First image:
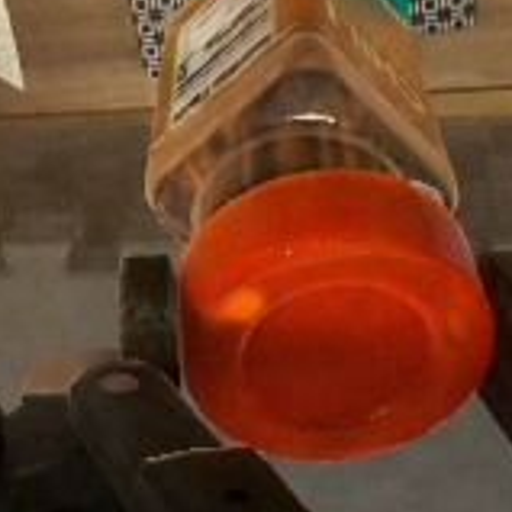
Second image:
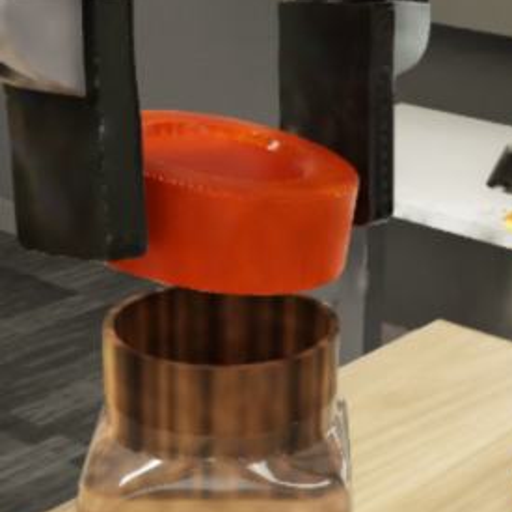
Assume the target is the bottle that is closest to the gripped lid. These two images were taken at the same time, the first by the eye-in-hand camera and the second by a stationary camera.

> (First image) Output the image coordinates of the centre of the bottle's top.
(305, 271)

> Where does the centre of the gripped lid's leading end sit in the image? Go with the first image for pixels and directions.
(320, 289)

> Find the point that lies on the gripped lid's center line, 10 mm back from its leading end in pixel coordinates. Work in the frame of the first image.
(331, 335)

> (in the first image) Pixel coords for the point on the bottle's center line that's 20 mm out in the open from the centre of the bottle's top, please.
(311, 347)

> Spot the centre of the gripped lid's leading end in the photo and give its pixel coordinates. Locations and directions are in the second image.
(207, 240)

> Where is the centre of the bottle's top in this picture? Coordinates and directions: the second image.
(222, 322)

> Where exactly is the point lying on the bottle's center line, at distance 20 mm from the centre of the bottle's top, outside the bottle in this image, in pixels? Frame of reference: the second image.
(222, 203)

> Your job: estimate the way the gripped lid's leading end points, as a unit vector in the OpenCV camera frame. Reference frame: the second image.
[-0.22, 0.92, 0.33]

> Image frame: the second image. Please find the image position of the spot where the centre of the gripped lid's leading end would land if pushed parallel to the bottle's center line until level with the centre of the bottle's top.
(207, 311)

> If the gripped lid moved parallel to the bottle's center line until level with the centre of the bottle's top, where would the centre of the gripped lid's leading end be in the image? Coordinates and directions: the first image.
(315, 245)

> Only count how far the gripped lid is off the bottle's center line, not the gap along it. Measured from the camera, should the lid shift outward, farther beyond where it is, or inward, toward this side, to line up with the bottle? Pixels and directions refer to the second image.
Inward

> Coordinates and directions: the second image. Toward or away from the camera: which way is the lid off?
Away from the camera

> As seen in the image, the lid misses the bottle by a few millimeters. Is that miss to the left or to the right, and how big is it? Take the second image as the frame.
To the left, 2.4 mm

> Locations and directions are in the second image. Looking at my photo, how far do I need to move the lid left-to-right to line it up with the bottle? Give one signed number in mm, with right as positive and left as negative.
+2.4 mm

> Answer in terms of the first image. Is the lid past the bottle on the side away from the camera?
No

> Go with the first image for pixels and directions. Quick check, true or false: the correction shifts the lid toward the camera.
False
